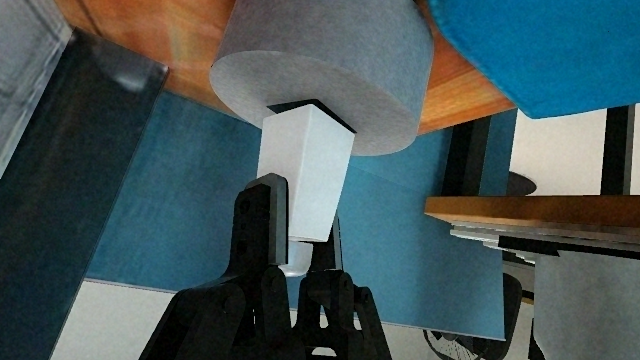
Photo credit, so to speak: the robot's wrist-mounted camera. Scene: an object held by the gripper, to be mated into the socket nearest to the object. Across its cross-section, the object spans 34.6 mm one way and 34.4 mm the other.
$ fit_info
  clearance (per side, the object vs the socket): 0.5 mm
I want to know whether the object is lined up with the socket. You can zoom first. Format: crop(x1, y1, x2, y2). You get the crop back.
crop(180, 70, 470, 360)
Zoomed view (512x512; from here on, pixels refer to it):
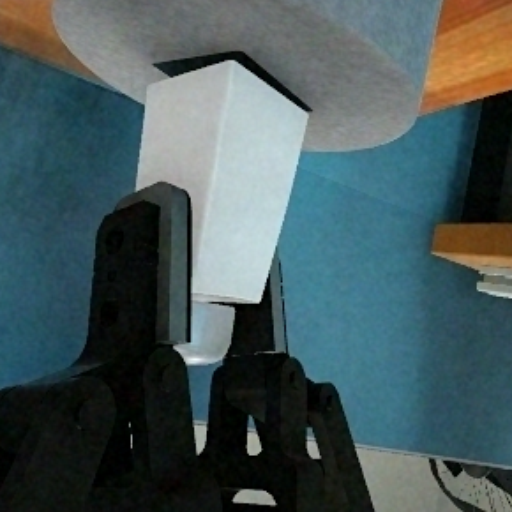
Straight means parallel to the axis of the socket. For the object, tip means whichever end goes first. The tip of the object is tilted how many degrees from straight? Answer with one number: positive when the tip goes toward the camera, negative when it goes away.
-4°
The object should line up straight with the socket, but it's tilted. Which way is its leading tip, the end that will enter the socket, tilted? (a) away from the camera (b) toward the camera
a
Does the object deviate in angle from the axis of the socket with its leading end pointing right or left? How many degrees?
left, 5°
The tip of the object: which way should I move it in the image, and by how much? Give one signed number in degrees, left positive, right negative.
-5°
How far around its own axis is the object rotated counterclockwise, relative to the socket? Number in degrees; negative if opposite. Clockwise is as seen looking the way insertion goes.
2
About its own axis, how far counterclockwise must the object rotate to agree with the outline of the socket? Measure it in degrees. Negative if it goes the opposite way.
-2
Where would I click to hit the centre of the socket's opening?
(233, 87)
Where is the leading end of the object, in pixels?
(228, 98)
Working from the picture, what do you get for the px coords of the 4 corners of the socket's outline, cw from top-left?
(149, 63), (240, 49), (315, 111), (228, 115)
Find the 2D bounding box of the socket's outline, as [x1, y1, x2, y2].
[149, 49, 315, 115]
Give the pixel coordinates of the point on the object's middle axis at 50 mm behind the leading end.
(197, 270)
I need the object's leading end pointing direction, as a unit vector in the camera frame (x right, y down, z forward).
[0.15, -0.96, 0.24]
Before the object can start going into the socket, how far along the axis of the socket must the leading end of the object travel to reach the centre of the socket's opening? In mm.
3.7 mm
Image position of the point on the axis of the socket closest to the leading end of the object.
(230, 99)
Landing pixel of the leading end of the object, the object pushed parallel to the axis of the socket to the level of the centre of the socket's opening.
(231, 87)
